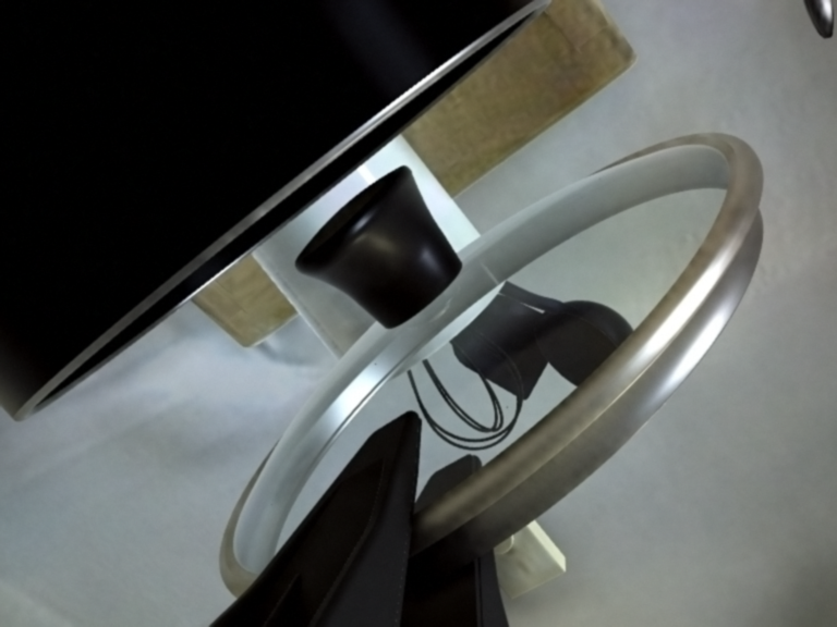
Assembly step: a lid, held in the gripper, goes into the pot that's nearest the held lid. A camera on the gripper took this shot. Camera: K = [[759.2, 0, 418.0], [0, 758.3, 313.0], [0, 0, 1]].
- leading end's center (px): (345, 204)
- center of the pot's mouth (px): (293, 209)
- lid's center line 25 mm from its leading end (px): (407, 276)
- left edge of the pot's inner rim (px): (53, 401)
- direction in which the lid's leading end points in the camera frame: [-0.64, -0.74, -0.19]
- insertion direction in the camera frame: [-0.61, -0.77, -0.18]
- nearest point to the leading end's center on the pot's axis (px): (311, 231)
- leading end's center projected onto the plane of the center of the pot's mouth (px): (328, 182)
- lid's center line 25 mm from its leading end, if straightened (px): (404, 278)

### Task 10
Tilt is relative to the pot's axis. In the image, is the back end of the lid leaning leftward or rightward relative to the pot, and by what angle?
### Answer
Rightward, 2.0°

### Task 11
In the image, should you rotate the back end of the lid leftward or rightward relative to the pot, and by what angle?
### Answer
Leftward, 2.0°

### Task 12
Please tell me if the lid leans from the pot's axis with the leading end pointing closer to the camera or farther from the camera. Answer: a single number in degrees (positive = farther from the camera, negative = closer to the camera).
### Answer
-0.8

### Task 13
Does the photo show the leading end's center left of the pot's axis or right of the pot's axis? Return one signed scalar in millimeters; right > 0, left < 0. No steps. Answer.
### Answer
11.5

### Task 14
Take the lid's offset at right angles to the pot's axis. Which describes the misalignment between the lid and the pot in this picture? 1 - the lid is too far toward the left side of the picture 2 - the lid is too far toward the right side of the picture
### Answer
2
